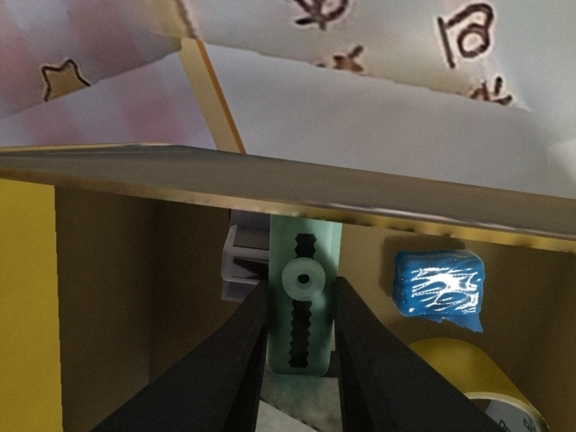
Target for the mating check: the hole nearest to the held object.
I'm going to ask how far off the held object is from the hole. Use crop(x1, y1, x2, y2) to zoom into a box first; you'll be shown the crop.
crop(170, 162, 440, 432)
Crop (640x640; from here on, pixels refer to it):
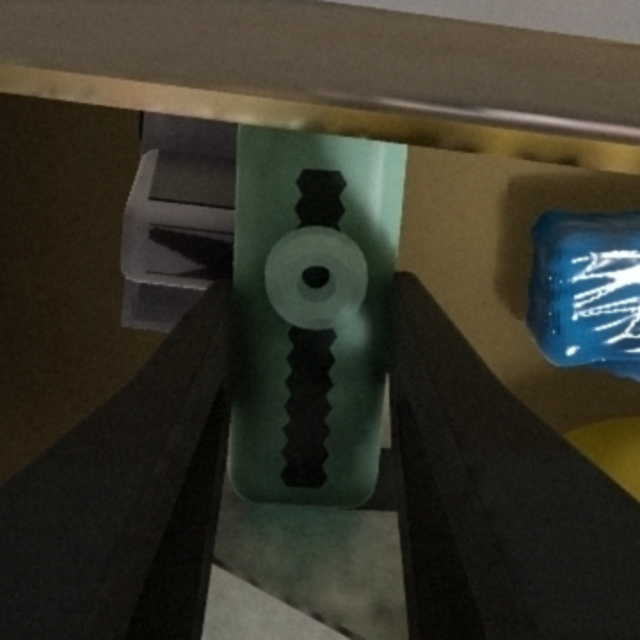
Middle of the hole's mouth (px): [367, 477]
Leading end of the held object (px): [300, 487]
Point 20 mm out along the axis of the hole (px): [376, 373]
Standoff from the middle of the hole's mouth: 1 mm
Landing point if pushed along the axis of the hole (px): [300, 491]
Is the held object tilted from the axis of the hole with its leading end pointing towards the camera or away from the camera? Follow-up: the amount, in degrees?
4 deg towards
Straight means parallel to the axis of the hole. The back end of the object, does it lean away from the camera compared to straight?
Yes
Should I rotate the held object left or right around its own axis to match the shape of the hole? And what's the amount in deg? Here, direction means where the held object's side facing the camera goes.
0 deg
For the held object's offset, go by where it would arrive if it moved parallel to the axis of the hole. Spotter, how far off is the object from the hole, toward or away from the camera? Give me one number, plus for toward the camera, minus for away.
+5 mm
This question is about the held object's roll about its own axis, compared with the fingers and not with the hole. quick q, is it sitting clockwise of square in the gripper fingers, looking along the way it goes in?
no
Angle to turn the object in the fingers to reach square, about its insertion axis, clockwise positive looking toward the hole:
+2°
